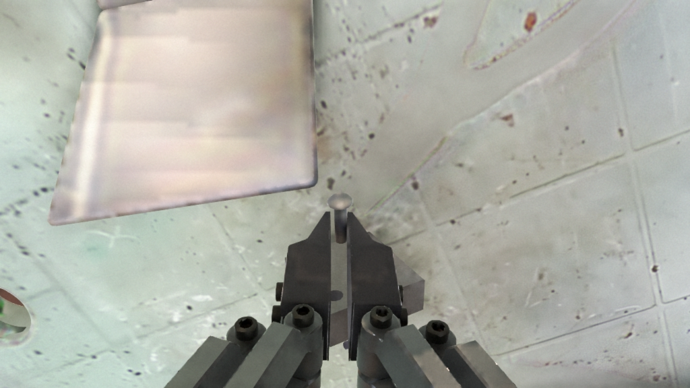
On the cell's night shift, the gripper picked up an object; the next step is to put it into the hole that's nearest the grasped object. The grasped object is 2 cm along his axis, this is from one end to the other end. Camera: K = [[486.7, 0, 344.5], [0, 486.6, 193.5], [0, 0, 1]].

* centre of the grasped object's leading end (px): [341, 240]
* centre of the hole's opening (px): [334, 295]
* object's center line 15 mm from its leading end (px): [340, 208]
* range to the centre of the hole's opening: 20.1 cm
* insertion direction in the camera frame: [0.03, 0.89, 0.45]
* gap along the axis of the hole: 27.4 mm
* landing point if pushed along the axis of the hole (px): [343, 297]
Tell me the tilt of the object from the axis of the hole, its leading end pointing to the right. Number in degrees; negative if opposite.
0
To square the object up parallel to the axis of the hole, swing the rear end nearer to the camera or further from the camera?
further
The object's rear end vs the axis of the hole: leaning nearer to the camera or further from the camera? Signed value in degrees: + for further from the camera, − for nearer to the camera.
-9
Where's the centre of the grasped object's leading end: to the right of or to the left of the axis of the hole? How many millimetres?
3.6 mm right
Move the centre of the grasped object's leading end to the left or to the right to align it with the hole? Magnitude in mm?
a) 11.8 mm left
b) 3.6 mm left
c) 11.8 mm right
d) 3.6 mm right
b
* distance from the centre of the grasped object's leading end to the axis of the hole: 3.9 mm
